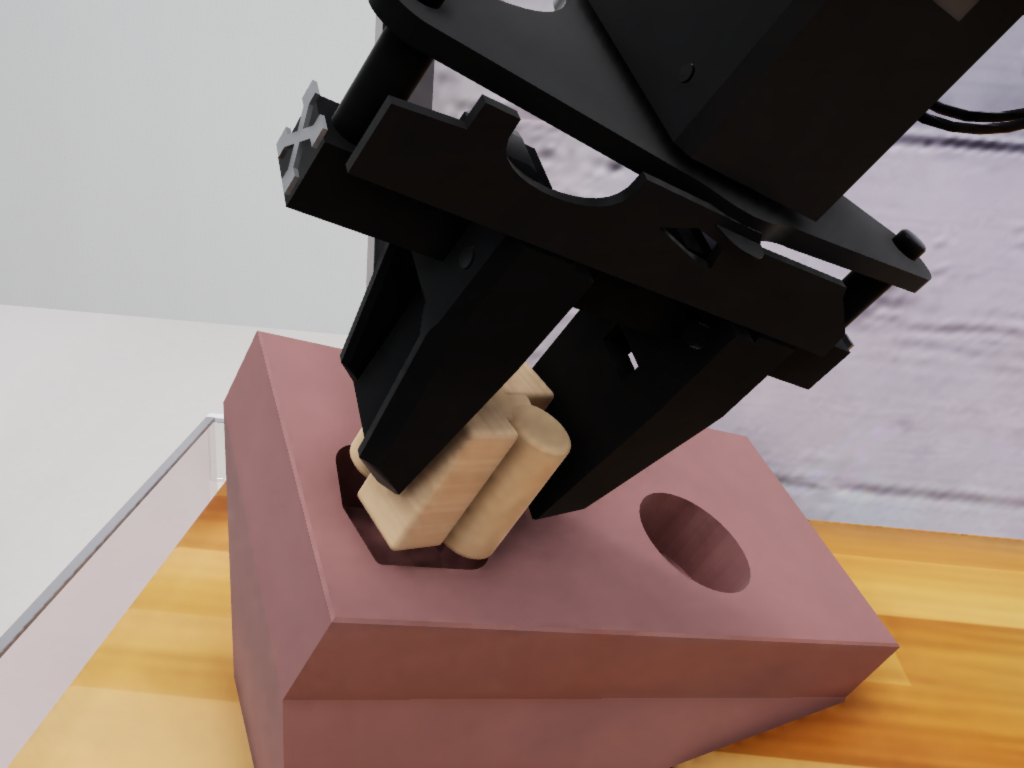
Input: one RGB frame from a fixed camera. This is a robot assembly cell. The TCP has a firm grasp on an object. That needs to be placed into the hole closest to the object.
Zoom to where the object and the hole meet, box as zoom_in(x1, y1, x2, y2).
zoom_in(230, 350, 520, 640)
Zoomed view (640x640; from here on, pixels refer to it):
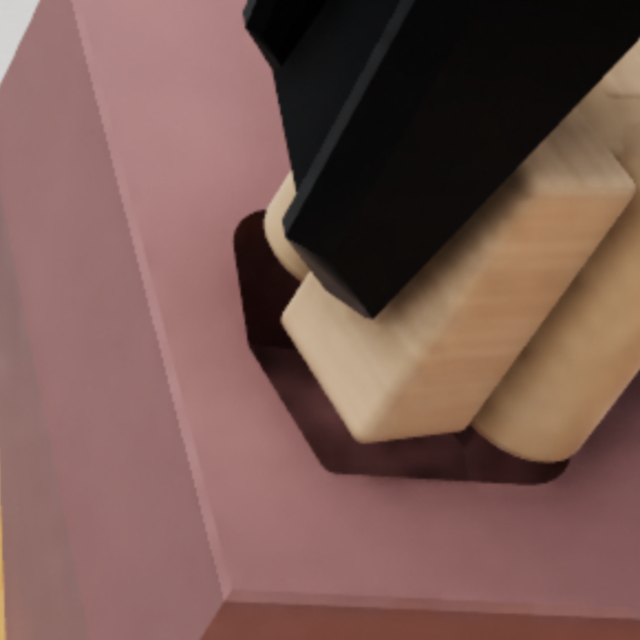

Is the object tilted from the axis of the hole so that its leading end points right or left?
left

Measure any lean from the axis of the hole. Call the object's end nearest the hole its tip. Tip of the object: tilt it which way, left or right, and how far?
2° to the right

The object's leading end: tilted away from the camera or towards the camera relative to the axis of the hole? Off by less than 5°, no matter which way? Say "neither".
neither

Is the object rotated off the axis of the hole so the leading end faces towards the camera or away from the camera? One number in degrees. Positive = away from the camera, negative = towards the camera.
-2
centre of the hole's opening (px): [410, 345]
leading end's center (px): [426, 333]
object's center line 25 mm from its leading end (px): [586, 102]
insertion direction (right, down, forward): [-0.48, 0.74, 0.46]
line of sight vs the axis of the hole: 53°
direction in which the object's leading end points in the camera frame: [-0.52, 0.74, 0.43]
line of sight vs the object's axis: 56°
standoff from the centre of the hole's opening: 2 mm
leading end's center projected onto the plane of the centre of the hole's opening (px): [416, 349]
